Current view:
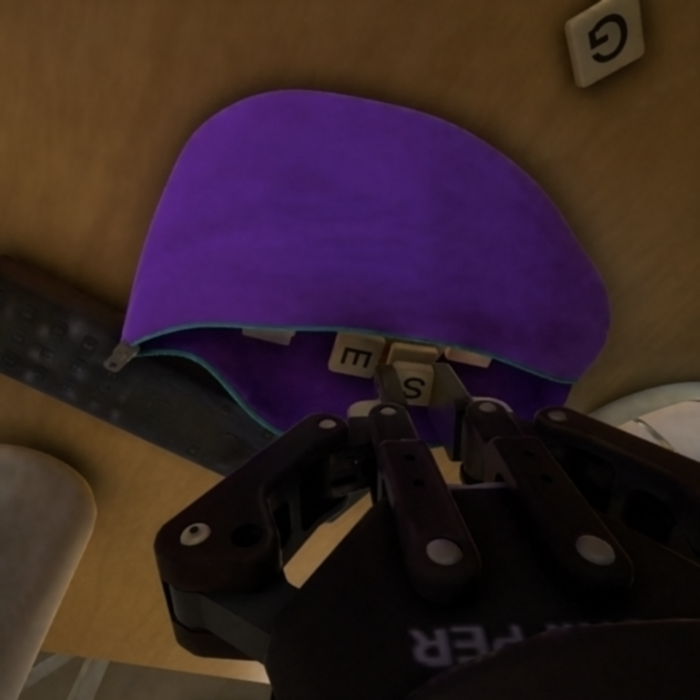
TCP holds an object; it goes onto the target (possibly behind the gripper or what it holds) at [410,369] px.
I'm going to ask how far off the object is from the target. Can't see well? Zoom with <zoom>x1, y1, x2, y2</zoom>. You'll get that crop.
<zoom>350, 330, 460, 440</zoom>
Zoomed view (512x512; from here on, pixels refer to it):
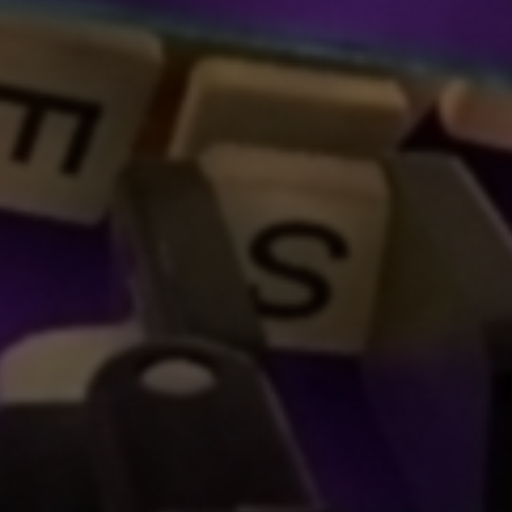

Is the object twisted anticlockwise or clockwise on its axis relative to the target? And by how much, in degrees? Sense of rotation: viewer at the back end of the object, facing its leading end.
0 degrees

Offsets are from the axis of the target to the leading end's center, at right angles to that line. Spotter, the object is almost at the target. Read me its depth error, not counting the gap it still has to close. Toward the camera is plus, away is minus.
-1.1 mm

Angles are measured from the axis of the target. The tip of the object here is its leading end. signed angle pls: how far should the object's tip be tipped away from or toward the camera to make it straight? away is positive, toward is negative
+3°

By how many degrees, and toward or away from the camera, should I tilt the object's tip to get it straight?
3 degrees, away from the camera.

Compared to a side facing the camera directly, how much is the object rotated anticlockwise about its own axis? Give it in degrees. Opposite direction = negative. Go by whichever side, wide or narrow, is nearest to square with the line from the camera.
-25

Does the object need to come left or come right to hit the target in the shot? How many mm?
Right, 0.8 mm

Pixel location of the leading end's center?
(283, 233)

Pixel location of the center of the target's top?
(281, 184)

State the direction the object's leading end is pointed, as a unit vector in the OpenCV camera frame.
[-0.04, -0.63, 0.78]

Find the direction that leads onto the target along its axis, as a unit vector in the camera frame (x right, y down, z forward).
[-0.04, -0.58, 0.81]

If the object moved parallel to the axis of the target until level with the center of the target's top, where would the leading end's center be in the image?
(274, 195)
